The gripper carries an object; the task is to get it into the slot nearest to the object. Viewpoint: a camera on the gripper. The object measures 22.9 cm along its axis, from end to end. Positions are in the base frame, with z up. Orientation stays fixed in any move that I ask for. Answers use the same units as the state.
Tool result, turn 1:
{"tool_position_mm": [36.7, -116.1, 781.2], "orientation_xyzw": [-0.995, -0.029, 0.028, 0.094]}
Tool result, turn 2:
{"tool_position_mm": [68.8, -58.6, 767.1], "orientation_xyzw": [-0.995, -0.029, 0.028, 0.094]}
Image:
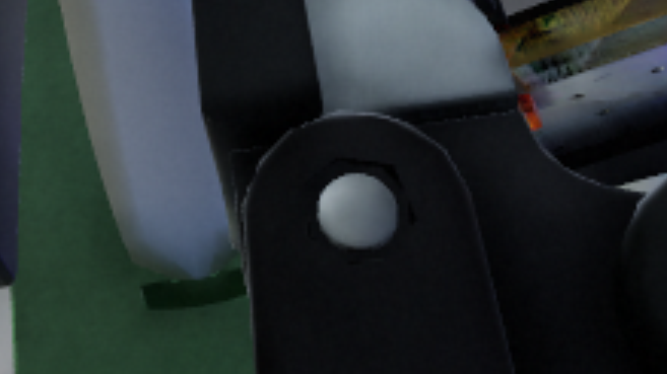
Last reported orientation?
[-0.995, -0.029, 0.028, 0.094]
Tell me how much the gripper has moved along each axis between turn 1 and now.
[32.1, 57.5, -14.1]
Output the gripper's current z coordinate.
767.1
